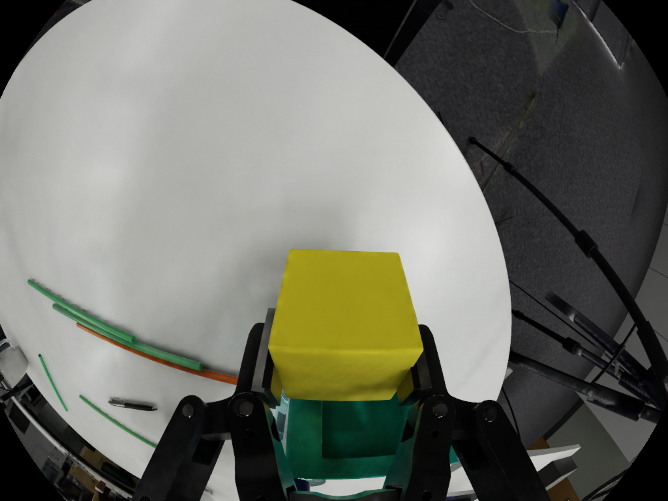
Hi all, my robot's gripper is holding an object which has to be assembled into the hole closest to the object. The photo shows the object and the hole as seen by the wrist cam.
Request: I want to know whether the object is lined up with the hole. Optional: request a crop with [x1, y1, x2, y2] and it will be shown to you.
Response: [140, 191, 450, 501]
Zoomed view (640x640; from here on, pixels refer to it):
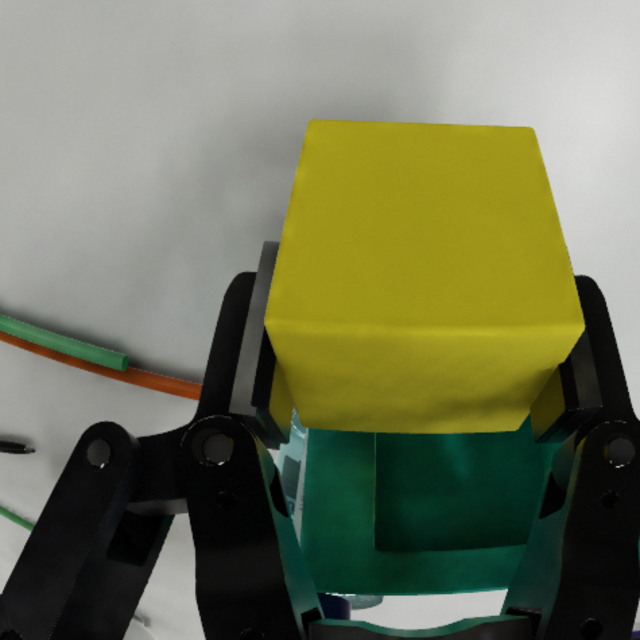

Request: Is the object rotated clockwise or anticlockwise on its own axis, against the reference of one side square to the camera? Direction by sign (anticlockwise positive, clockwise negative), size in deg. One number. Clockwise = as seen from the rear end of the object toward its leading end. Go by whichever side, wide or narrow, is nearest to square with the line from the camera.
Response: 5

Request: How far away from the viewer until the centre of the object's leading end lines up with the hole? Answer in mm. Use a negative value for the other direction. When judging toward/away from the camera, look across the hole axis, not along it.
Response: -19.8

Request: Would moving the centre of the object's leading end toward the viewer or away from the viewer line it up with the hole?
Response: toward

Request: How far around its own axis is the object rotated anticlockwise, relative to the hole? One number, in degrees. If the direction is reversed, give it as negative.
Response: -1

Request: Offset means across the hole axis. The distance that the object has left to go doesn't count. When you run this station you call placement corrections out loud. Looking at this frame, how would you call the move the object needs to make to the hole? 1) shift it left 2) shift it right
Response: 2

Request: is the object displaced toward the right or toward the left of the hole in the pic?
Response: toward the left

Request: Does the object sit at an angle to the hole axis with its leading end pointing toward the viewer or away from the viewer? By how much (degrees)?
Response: toward, 1°

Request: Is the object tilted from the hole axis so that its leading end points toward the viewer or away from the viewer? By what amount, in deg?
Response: toward, 1°
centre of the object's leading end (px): [410, 340]
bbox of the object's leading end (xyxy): [300, 257, 518, 432]
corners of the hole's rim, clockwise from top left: [376, 361], [559, 356], [588, 535], [373, 551]
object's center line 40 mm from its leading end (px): [421, 241]
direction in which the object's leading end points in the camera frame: [-0.03, 0.79, 0.62]
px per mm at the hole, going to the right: 4.0
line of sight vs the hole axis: 18°
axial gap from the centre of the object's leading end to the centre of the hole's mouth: 11.2 mm
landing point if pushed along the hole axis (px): [408, 358]
